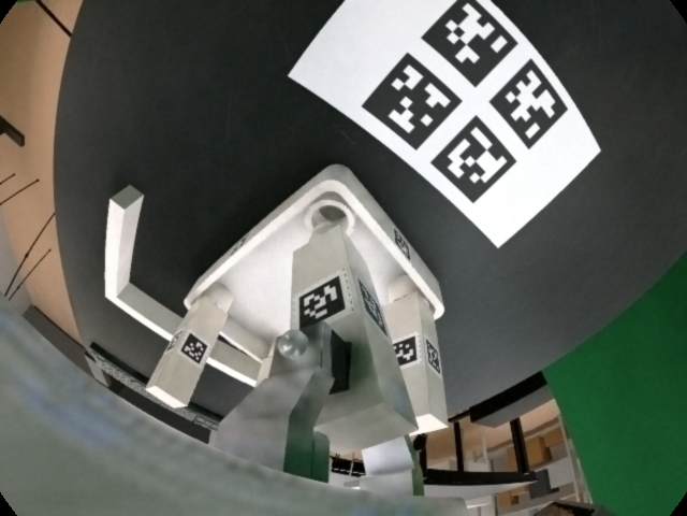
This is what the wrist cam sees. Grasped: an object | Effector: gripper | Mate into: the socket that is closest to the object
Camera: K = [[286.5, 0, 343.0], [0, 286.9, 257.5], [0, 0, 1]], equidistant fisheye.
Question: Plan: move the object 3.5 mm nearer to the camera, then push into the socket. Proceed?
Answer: No. Tilt the object's tail end 11 degrees to the left and 7 degrees further from the camera, pivoting on its leading end. Then make that move, and slide it straight in.
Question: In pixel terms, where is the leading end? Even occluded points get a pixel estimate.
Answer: (327, 235)
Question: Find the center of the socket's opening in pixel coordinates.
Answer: (330, 222)
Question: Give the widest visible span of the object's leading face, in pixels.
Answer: 32
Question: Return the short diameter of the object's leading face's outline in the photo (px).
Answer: 28
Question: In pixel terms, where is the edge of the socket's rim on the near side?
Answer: (334, 206)
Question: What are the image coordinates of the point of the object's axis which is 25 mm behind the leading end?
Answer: (330, 256)
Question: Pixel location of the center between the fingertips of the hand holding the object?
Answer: (348, 366)
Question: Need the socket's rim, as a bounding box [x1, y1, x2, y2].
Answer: [311, 205, 348, 237]
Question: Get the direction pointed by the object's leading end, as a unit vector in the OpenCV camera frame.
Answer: [-0.12, -0.54, 0.83]
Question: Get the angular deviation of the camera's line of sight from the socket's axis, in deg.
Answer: 31
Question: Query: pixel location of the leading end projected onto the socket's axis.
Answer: (327, 230)
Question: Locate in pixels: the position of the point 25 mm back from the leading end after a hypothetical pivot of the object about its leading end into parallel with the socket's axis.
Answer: (320, 259)
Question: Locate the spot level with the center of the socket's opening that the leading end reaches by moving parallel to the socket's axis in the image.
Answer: (329, 226)
